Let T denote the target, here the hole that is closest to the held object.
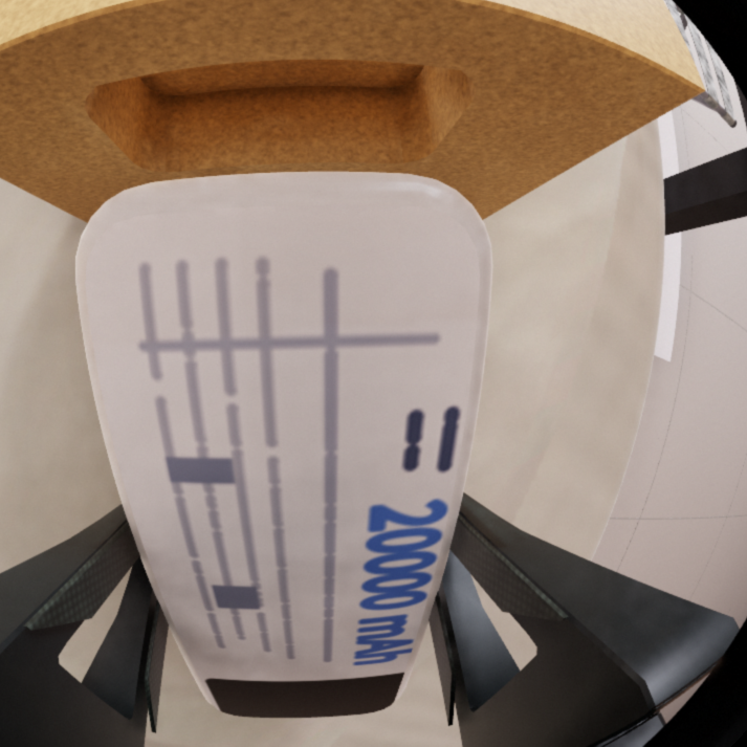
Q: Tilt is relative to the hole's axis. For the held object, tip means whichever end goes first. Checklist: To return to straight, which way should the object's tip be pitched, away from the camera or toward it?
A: The tip should be pitched 15° away from the camera.
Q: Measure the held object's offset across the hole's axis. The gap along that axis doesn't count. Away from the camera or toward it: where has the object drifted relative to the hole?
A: Toward it
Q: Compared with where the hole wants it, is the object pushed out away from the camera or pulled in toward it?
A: Pulled in
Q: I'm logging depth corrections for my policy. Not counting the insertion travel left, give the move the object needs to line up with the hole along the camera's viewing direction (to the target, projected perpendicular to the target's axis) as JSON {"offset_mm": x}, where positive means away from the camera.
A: {"offset_mm": 3.2}
